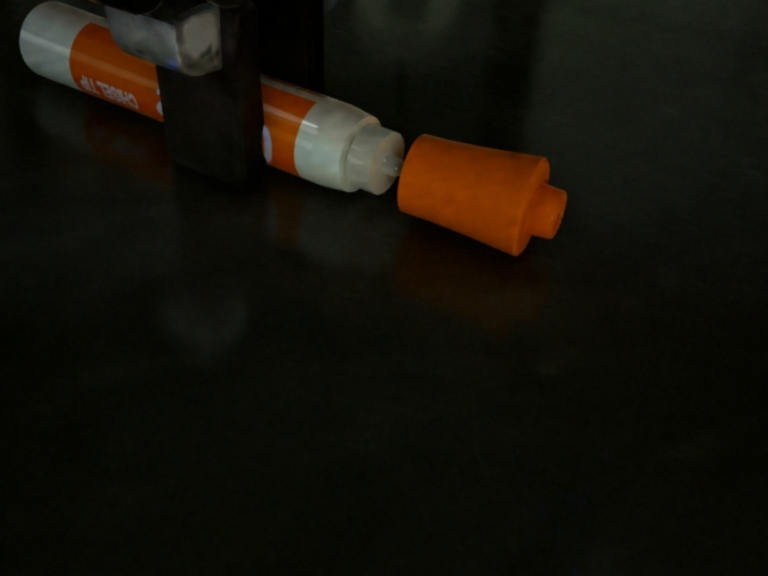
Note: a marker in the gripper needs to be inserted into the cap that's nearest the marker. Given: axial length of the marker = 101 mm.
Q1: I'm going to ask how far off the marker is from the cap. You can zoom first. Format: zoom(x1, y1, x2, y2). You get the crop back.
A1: zoom(190, 0, 510, 320)
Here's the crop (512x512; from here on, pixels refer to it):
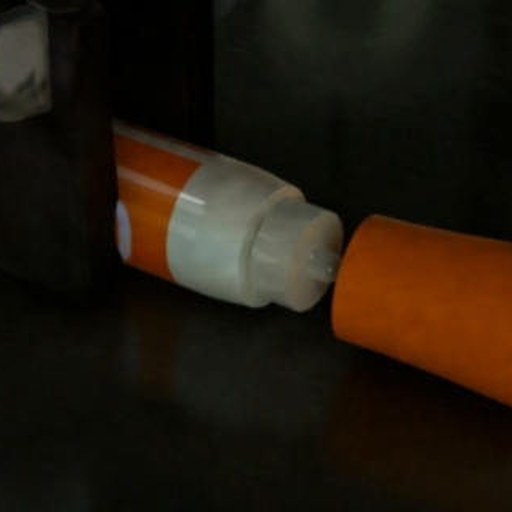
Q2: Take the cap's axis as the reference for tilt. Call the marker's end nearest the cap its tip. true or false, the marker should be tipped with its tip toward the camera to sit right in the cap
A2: false
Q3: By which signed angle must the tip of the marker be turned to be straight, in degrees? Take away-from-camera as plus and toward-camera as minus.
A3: +7°
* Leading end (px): x=342, y=272
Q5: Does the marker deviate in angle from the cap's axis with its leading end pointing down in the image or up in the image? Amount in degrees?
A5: Down, 4°
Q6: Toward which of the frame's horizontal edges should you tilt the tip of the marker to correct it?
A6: Toward the top edge
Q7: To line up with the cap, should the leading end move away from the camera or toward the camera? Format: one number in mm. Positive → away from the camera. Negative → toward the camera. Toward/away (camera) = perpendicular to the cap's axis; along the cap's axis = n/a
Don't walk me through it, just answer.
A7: 0.0
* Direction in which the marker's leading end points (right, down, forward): [0.83, 0.37, -0.41]
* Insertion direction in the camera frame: [0.90, 0.31, -0.31]
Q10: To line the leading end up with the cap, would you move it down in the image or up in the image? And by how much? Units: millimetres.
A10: Down, 0.1 mm
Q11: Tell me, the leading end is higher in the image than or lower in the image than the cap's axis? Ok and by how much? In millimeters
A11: Higher, 0.1 mm
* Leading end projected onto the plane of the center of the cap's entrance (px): x=359, y=277
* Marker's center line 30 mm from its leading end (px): x=146, y=199
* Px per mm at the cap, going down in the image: 8.4
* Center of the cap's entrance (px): x=359, y=277
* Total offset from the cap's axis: 0.1 mm
